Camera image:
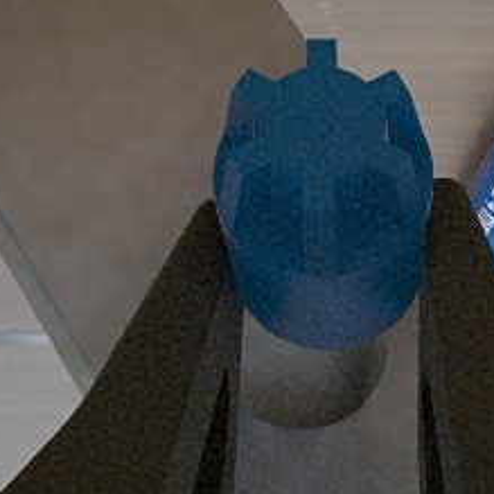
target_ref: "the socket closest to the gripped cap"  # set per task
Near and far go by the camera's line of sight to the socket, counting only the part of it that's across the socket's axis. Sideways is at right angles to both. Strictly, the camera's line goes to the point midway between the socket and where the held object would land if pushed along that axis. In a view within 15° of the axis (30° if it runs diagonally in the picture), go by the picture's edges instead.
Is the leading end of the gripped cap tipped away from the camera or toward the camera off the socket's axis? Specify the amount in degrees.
1 degree toward
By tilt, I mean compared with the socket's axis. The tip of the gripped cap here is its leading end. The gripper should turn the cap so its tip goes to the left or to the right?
So the tip goes to the left.
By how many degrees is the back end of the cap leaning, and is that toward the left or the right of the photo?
9°, toward the left.
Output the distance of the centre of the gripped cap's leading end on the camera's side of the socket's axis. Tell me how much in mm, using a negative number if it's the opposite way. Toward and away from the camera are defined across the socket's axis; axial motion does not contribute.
-0.1
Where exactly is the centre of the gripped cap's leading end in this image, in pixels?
(327,260)
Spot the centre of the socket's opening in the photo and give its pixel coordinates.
(299,340)
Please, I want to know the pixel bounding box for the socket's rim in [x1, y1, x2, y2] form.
[210, 256, 387, 429]
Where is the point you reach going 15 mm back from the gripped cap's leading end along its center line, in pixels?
(323,194)
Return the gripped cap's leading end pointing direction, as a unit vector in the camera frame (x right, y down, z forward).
[0.05, 0.43, 0.90]
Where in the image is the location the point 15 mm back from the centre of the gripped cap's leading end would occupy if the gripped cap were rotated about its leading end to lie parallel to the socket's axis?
(349,205)
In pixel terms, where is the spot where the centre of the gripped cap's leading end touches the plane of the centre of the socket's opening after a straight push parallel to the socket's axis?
(297,338)
